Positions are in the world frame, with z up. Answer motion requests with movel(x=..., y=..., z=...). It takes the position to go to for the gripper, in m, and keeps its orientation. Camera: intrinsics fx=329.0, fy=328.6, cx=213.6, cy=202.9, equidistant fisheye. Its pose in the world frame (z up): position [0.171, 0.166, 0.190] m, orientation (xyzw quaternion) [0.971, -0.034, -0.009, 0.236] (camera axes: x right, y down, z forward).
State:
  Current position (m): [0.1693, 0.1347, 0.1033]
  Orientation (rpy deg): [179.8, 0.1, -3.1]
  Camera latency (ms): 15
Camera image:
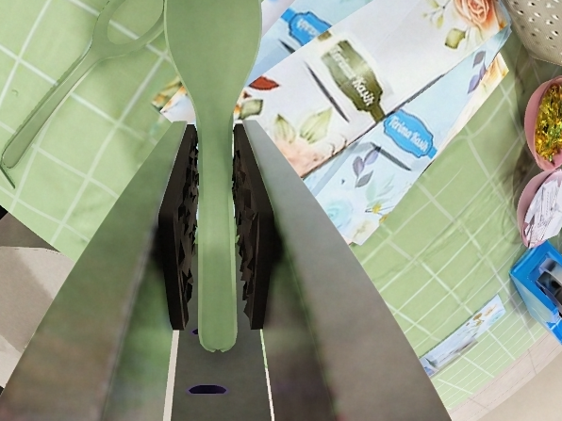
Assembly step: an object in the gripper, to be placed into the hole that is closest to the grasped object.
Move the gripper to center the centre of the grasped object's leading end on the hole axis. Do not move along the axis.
movel(x=0.1647, y=0.1349, z=0.1134)

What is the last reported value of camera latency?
15 ms
